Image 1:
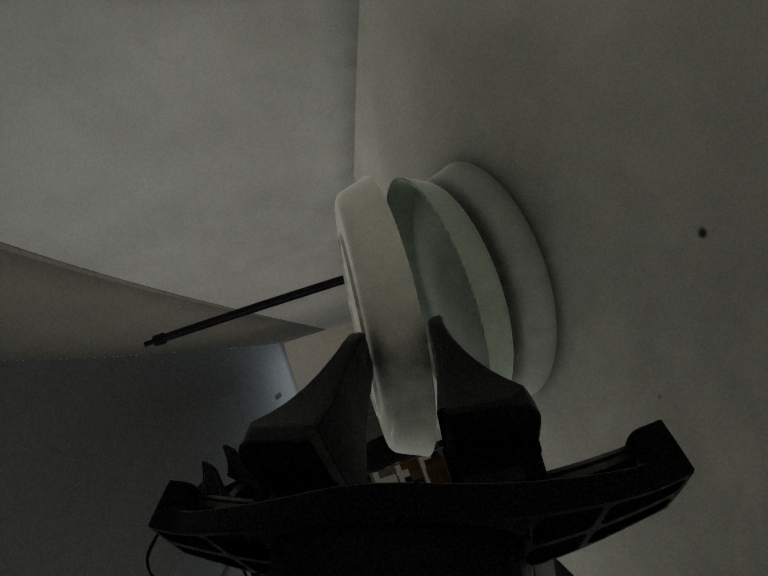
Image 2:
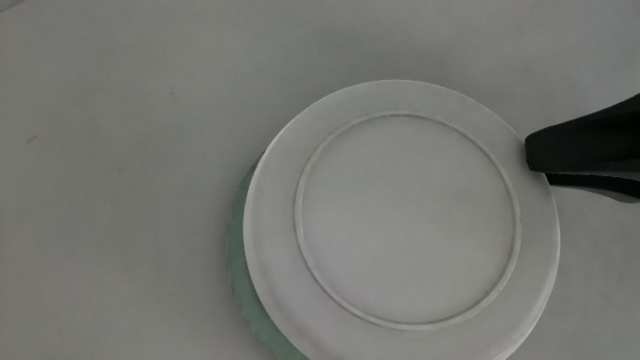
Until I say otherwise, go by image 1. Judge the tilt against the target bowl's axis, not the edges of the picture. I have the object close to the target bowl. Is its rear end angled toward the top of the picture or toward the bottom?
Top
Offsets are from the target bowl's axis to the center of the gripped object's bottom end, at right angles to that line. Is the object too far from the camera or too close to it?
Too close to the camera, by 17.3 mm.
